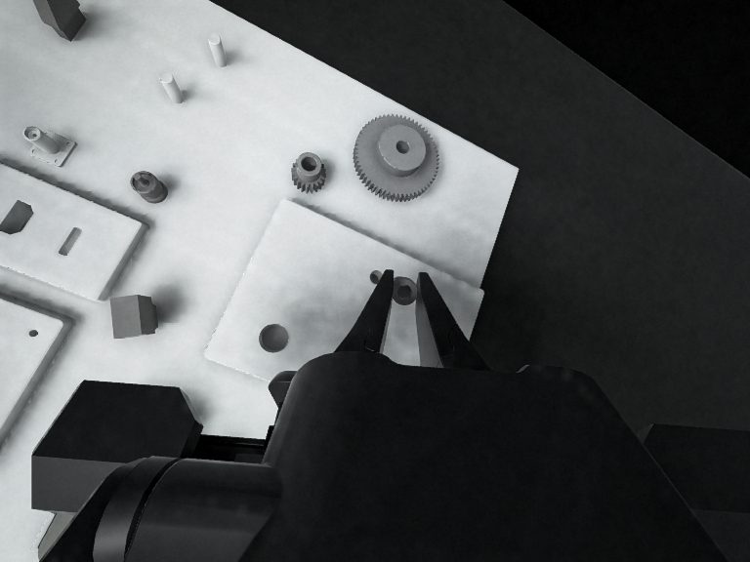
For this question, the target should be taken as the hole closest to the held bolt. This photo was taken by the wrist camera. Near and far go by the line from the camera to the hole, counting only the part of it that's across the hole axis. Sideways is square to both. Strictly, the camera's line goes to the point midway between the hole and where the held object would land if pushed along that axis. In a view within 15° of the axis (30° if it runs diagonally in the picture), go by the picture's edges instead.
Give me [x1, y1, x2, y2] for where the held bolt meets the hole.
[340, 250, 440, 350]
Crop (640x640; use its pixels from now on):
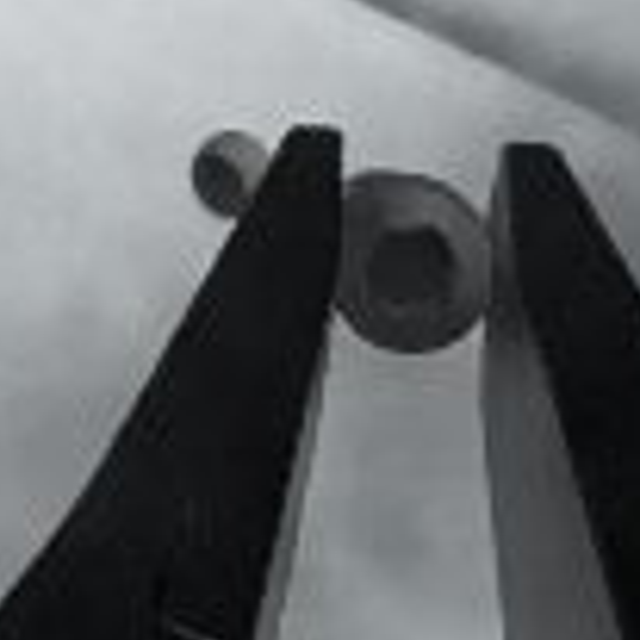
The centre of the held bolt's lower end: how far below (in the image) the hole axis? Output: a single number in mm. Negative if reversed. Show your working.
Leading end at (377, 212), hole at (235, 174)
Gap along the axis ≈ 30.4 mm
Pushed straight in, it lands at (290, 249)
Its miss has a component of 91.4 px down in the image
Scale that way ≈ 9.78 px/mm
Offset = 91.4 / 9.78 = 9.3 mm
Answer: 9.3
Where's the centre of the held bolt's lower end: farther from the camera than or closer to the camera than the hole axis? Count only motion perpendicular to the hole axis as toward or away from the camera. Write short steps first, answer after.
Leading end at (377, 212), hole at (235, 174)
Gap along the axis ≈ 30.4 mm
Pushed straight in, it lands at (290, 249)
Its miss has a component of 14.0 px farther from the camera
Scale that way ≈ 9.42 px/mm
Offset = 14.0 / 9.42 = 1.5 mm
Answer: farther
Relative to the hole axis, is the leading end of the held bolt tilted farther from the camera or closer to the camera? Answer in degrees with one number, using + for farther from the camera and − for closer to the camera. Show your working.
Leading end at (377, 212)
20 mm back along its center line: (402, 252)
If it were straight, that would be at (452, 180)
The difference has a component of 72.4 px closer to the camera
At about 12.05 px/mm, that's 72.4 / 12.05 = 6.0 mm
Its rear end leans asin(6.0 / 20) = 17° that way, so its leading end points farther from the camera
Answer: 17
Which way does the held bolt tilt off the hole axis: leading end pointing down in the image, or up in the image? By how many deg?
9 degrees up
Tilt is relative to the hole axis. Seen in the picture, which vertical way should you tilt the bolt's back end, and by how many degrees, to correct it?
Up, 9°
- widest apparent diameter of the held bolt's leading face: 94 px
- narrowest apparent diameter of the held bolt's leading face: 91 px
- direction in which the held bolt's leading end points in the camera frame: [-0.02, -0.15, 0.99]
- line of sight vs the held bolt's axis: 11 degrees
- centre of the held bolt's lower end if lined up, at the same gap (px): (313, 125)
